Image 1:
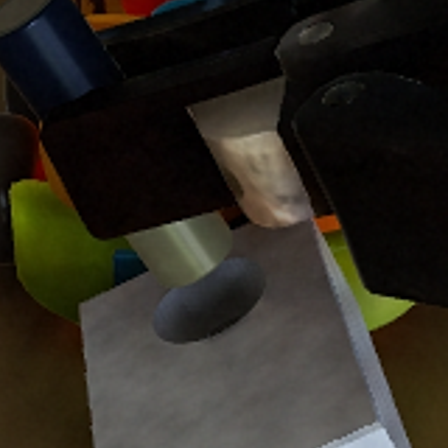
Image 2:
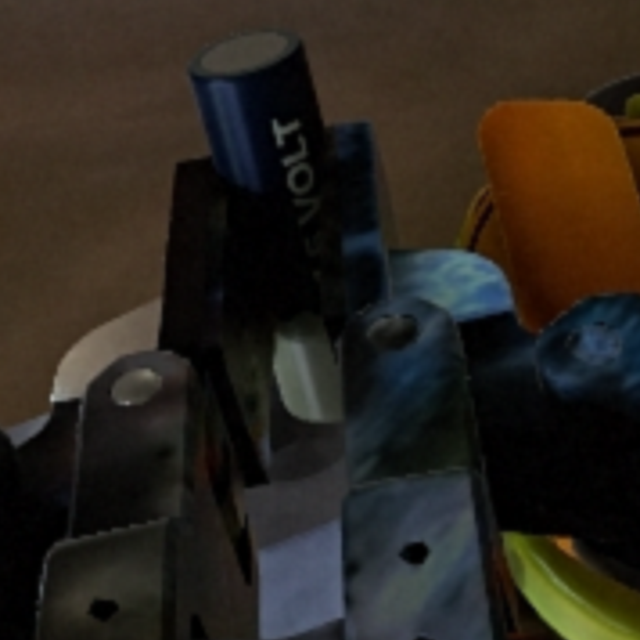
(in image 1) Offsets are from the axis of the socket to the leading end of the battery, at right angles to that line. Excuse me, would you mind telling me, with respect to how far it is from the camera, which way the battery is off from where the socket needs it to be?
Too far from the camera
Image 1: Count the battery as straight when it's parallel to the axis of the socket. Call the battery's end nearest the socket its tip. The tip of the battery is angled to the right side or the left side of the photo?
It is angled to the right side.
